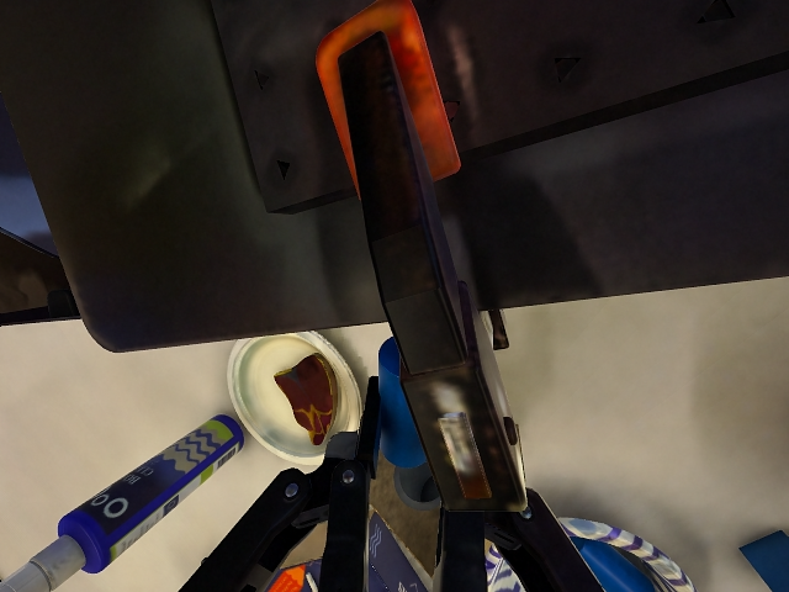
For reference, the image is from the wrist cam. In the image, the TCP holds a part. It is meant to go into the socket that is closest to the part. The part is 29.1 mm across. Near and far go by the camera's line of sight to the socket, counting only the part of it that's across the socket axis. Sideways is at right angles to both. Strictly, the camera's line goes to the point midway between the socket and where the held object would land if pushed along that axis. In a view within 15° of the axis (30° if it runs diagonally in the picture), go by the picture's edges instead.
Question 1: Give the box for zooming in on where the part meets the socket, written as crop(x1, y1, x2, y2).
crop(360, 400, 500, 540)
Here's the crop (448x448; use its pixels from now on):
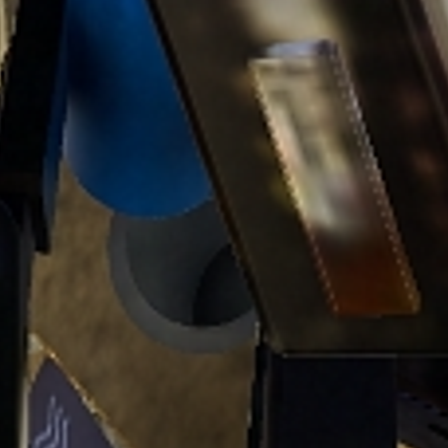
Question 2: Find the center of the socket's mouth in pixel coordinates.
(206, 229)
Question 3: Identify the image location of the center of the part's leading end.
(148, 131)
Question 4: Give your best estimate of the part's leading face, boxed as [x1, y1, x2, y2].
[59, 54, 236, 220]
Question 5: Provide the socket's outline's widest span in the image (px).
186
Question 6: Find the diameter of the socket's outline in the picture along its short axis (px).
160
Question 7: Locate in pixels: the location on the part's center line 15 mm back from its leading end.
(152, 72)
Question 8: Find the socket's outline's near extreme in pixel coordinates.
(258, 302)
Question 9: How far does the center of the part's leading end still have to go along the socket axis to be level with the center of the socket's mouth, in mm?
34.1 mm
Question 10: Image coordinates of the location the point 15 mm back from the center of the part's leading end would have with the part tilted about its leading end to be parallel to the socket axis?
(112, 81)
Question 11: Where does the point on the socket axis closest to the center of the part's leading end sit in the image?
(135, 133)
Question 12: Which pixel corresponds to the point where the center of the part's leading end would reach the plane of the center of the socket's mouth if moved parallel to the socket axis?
(217, 227)
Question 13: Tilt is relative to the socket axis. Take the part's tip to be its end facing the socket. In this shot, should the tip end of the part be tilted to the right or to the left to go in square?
It should be tilted to the right.
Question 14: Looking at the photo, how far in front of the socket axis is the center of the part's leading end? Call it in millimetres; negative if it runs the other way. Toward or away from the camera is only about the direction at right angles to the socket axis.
1.2
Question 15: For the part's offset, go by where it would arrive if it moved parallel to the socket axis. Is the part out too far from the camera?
No
